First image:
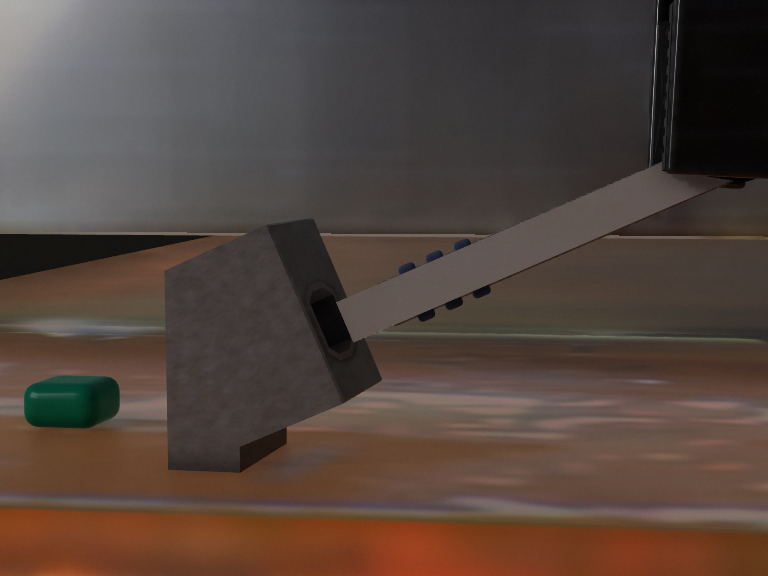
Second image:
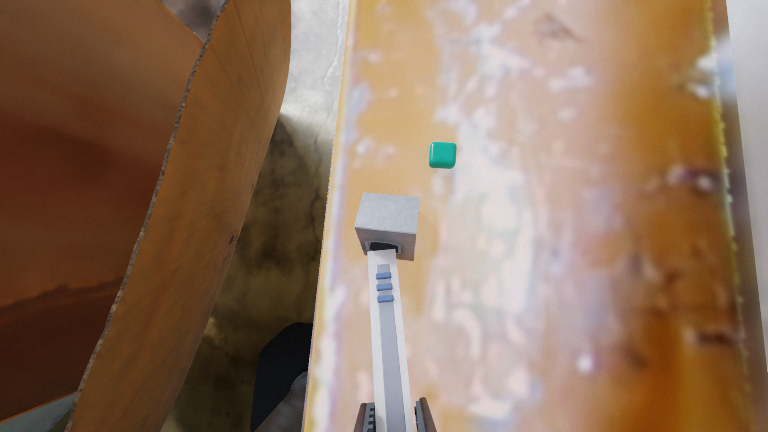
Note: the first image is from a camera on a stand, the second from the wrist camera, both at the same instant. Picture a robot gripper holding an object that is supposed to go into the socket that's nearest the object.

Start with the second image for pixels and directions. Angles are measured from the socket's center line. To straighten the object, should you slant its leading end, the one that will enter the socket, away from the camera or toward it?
toward

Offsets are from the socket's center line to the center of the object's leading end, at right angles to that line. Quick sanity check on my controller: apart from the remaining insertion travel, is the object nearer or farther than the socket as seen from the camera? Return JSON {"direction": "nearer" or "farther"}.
{"direction": "farther"}

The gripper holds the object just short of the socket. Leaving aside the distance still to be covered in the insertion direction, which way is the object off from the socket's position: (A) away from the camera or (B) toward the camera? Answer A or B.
A

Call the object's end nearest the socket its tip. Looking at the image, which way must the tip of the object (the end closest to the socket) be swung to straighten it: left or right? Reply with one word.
right

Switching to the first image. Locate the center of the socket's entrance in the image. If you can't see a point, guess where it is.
[331, 320]

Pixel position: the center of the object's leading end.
[346, 322]

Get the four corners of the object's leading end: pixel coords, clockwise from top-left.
[336, 302], [339, 303], [355, 342], [353, 342]

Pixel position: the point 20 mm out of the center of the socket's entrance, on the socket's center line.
[407, 287]

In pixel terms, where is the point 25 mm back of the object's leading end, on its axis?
[444, 280]

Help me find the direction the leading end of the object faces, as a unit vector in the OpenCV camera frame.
[-0.92, 0.39, 0.00]

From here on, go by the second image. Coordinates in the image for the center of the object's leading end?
[381, 253]

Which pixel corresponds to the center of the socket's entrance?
[383, 247]

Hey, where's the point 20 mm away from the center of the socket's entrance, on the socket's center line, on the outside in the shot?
[378, 275]

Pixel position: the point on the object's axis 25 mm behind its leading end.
[384, 289]

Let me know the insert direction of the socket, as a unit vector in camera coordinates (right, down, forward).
[0.16, -0.84, 0.52]

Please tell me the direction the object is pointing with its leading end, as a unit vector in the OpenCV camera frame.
[-0.08, -0.84, 0.54]

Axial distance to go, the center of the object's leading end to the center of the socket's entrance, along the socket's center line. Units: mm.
3.3 mm

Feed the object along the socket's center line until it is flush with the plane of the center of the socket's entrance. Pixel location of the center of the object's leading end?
[382, 248]

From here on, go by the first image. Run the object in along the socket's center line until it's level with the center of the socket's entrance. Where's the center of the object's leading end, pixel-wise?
[333, 327]
